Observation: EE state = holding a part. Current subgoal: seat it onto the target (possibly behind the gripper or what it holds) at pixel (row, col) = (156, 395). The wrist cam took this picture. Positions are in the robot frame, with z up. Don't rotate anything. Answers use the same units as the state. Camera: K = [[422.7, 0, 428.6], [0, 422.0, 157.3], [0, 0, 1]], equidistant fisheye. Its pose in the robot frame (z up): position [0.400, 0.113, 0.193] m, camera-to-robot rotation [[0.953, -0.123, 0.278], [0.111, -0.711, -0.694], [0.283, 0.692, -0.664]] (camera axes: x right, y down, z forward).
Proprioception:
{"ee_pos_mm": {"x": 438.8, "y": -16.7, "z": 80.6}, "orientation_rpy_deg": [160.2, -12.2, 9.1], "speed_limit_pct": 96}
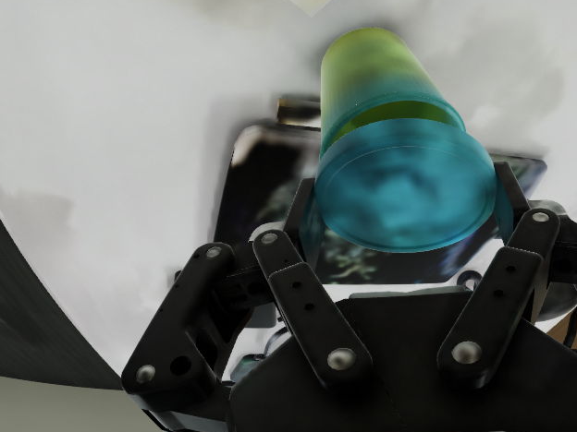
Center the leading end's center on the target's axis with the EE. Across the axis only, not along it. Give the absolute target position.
{"x": 439.5, "y": -19.4, "z": 80.6}
